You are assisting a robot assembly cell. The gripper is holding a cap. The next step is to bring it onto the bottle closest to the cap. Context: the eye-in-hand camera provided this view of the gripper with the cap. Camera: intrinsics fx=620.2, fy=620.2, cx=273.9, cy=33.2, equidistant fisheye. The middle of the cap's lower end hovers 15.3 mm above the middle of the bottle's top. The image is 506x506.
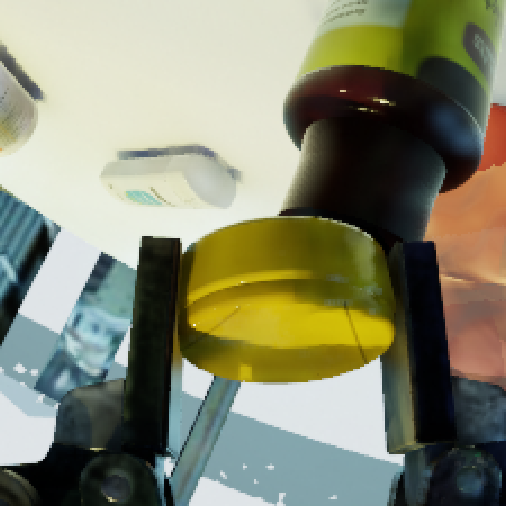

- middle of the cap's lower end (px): (282, 274)
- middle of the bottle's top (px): (346, 241)
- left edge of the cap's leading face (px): (177, 268)
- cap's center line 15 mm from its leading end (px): (285, 344)
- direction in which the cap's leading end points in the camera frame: [-0.03, -0.62, 0.79]
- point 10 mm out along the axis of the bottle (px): (332, 282)
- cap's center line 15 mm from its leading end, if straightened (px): (254, 345)
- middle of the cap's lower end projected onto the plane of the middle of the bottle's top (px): (308, 205)
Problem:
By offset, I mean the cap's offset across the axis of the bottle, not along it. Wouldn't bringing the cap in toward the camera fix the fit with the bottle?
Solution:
No
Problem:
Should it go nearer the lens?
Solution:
No
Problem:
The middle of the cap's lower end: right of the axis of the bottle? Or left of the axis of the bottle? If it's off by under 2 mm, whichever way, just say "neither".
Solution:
left
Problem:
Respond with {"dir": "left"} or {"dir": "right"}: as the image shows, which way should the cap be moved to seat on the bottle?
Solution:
{"dir": "right"}
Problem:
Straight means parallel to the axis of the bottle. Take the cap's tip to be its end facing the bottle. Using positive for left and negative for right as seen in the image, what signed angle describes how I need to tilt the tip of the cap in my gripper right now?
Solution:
-21°
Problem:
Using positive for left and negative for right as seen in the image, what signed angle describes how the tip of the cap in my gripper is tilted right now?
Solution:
21°
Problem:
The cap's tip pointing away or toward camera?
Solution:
away
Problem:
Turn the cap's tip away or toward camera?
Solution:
toward
